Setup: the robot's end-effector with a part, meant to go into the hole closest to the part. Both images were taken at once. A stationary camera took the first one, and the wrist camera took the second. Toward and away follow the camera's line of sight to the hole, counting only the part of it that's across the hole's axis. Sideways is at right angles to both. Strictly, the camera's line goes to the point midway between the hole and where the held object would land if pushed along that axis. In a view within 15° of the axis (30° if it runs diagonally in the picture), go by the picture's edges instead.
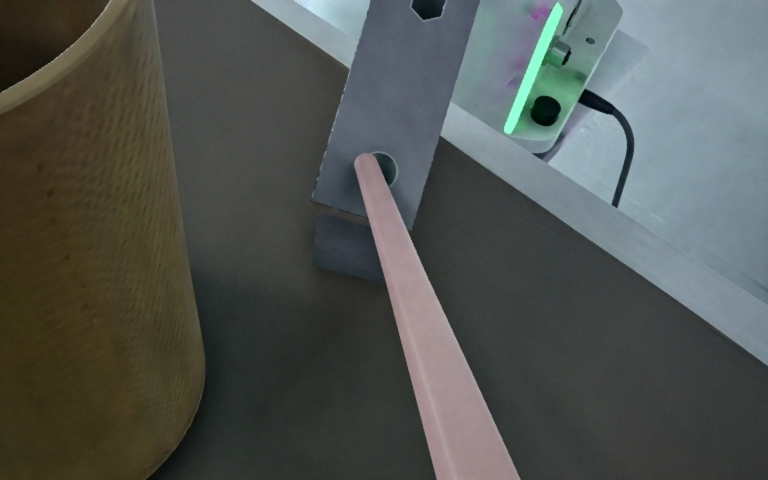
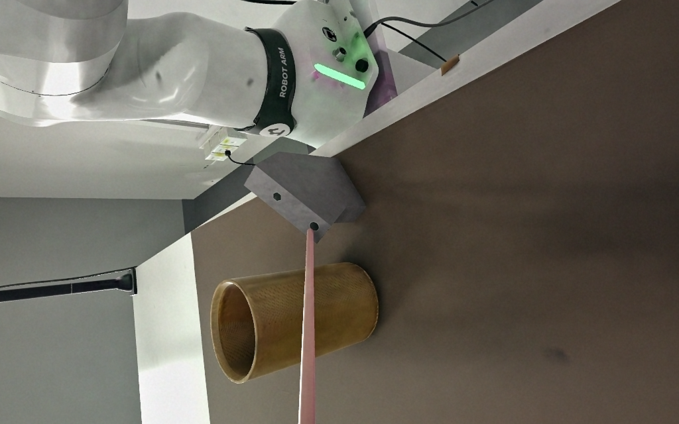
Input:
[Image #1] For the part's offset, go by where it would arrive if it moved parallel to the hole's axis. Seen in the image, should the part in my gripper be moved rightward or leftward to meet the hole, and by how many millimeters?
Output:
Rightward, 3 mm
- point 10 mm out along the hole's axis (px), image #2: (309, 231)
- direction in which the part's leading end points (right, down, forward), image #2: [-0.06, -0.46, 0.89]
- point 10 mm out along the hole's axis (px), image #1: (380, 166)
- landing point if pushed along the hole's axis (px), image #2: (311, 228)

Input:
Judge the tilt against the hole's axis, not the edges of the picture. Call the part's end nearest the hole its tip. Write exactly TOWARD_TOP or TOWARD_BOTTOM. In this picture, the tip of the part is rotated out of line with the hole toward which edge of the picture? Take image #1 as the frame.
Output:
TOWARD_TOP

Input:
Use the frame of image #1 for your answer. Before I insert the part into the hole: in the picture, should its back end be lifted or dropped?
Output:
Lifted
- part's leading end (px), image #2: (310, 230)
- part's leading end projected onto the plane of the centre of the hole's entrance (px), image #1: (364, 164)
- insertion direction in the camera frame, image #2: [0.32, -0.40, 0.86]
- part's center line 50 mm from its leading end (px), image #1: (393, 243)
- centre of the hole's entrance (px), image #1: (378, 171)
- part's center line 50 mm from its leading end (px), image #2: (309, 264)
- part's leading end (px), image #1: (365, 162)
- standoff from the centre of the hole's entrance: 0.004 m

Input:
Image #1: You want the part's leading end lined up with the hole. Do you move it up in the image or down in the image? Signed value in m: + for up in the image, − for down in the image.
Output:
-0.001

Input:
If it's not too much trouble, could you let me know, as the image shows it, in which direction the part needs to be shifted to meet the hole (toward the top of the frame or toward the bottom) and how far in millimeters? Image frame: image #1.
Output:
Toward the bottom of the frame, 1 mm
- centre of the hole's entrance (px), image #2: (314, 226)

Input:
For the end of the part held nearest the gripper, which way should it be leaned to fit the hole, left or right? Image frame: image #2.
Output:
left
